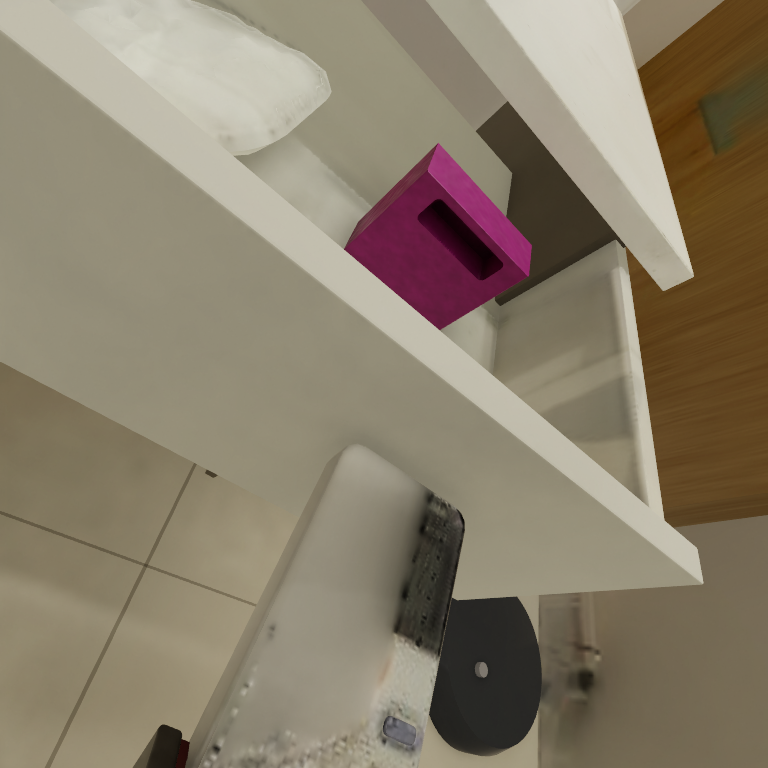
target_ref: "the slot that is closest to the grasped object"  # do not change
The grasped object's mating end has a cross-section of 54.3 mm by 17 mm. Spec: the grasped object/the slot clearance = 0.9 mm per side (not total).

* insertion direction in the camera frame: [0.24, -0.75, 0.62]
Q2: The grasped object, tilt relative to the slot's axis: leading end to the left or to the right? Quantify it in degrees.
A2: 4° right
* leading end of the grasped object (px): (400, 482)
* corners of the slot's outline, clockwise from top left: (414, 217), (438, 196), (505, 265), (480, 282)
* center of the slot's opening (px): (461, 242)
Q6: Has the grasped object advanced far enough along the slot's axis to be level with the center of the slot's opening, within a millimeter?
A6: no
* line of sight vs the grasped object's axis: 58°
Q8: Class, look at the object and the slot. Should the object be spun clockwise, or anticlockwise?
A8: clockwise
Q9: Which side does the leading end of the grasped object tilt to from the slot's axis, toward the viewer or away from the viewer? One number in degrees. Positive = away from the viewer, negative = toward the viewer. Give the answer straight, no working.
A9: 5
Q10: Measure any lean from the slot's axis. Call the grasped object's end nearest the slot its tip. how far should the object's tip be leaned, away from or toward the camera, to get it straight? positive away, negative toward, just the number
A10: -5°
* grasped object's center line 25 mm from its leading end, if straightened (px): (384, 547)
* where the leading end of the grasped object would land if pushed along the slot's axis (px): (462, 241)
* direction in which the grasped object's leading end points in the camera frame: [0.29, -0.68, 0.67]
